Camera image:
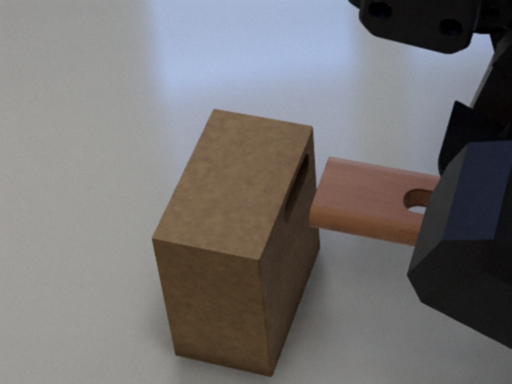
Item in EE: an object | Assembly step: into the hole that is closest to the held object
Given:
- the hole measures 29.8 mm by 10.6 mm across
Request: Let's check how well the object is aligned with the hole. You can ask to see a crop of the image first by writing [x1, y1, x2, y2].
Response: [190, 60, 400, 270]
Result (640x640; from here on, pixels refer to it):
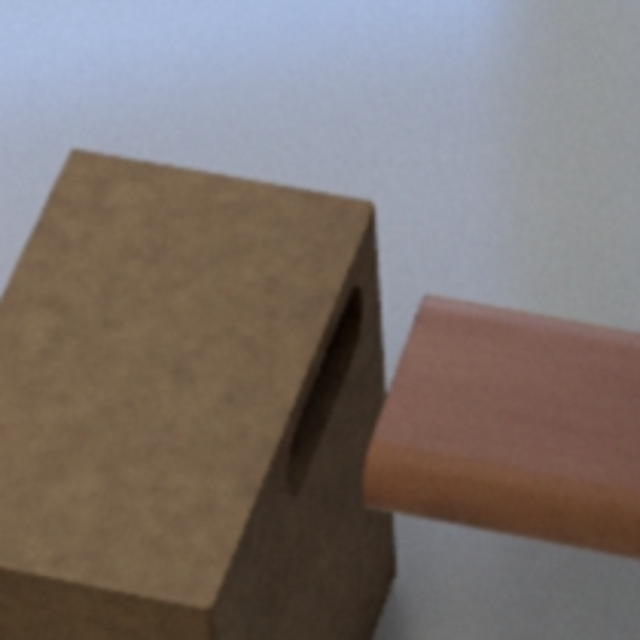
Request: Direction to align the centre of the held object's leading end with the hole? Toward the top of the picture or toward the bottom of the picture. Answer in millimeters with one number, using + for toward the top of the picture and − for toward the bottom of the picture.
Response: -0.5
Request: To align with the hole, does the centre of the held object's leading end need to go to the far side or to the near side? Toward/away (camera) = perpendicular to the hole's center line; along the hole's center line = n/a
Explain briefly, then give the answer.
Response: Leading end at (396, 399), hole at (325, 390)
Gap along the axis ≈ 9.9 mm
Pushed straight in, it lands at (313, 383)
Its miss has a component of 13.0 px to the near side
Scale that way ≈ 2.01 px/mm
Offset = 13.0 / 2.01 = 6.5 mm
=> far side
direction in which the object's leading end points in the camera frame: [-0.95, -0.18, 0.25]
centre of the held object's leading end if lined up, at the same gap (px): (407, 406)
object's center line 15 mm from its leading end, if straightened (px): (525, 423)
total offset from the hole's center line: 6.5 mm
